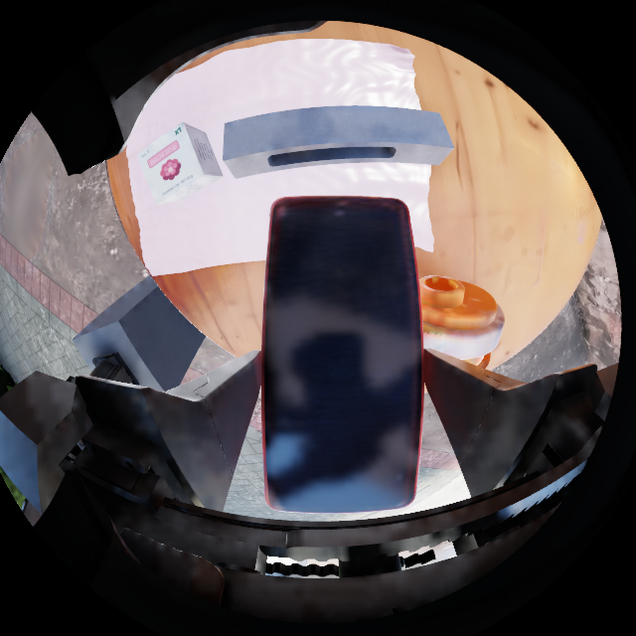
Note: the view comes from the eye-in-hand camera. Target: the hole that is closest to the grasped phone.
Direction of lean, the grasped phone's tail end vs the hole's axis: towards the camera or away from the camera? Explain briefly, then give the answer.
If it were straight, the grasped phone would be seen about 66° from end-on
It's seen about 52° from end-on
Its tail end leans 66 - 52 = 14° towards the camera, so its leading end points away from the camera
Answer: towards
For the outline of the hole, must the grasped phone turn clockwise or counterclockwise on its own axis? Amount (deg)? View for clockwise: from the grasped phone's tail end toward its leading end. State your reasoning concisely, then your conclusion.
Across its leading end, its midline runs from (278, 200) to (399, 201)
Matched to the hole, that would run from (278, 199) to (399, 202)
So it's rolled about 1° counterclockwise
Answer: 1 degree clockwise
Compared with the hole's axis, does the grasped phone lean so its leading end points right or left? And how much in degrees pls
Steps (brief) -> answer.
Leading end at (340, 198)
50 mm back along its center line: (343, 279)
If it were straight, that would be at (352, 283)
The difference has a component of 8.5 px left
At about 1.92 px/mm, that's 8.5 / 1.92 = 4.4 mm
Its tail end leans asin(4.4 / 50) = 5° that way, so its leading end points right
Answer: 5 degrees right
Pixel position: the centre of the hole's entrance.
(333, 153)
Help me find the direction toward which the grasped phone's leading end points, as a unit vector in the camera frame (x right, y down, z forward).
[0.01, -0.99, 0.17]
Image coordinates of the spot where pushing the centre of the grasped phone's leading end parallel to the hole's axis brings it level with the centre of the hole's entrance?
(332, 155)
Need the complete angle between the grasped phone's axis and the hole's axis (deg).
15
